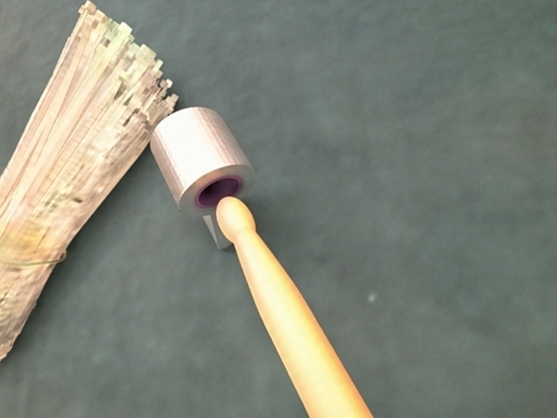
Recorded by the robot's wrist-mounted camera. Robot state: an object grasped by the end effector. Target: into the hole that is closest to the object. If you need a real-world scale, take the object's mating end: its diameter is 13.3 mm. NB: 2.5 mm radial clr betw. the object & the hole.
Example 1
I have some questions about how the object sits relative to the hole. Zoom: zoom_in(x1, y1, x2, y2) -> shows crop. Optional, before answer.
zoom_in(170, 150, 290, 270)
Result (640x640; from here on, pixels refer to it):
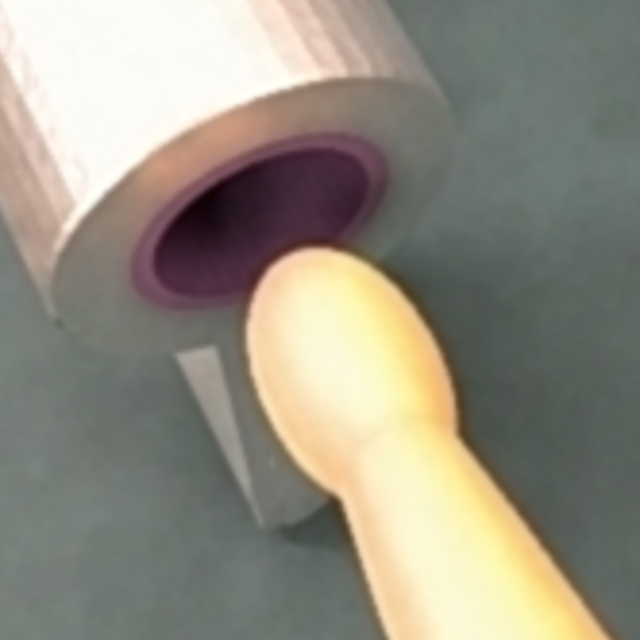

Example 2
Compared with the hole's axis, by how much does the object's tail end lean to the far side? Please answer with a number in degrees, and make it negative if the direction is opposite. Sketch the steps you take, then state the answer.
If it were straight, the object would be seen about 63° from end-on
It's seen about 54° from end-on
Its tail end leans 63 - 54 = 9° to the near side, so its leading end points to the far side
So: -9

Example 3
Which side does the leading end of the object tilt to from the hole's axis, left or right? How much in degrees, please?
0°
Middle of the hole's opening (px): (263, 225)
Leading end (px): (292, 267)
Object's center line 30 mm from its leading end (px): (460, 580)
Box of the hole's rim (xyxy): [152, 148, 368, 297]
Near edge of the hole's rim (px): (234, 171)
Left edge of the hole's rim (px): (157, 281)
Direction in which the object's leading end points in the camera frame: [-0.47, -0.73, 0.50]

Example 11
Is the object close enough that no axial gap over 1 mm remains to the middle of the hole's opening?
No
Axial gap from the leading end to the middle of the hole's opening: 4.3 mm
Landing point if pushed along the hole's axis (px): (269, 224)
